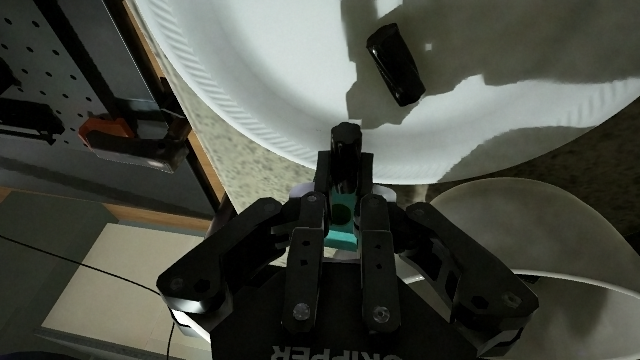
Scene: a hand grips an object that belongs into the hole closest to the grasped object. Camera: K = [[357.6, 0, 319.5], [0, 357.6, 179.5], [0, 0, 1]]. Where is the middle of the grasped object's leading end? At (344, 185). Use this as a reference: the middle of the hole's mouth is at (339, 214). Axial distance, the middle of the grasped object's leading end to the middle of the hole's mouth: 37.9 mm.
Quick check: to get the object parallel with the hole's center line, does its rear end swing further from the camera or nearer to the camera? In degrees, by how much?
Nearer, 4°

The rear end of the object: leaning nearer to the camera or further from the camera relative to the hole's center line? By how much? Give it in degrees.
Further, 4°

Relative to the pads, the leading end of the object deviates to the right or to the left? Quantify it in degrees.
Right, 2°

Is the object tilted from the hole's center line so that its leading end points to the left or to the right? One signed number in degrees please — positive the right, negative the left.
-1

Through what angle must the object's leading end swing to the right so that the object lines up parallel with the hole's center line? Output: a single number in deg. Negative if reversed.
1

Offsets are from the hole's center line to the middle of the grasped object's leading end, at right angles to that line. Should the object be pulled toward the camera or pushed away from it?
pushed
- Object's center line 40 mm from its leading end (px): (344, 133)
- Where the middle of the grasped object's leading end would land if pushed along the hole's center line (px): (345, 219)
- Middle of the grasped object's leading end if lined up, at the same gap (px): (337, 180)
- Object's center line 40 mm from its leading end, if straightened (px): (343, 137)
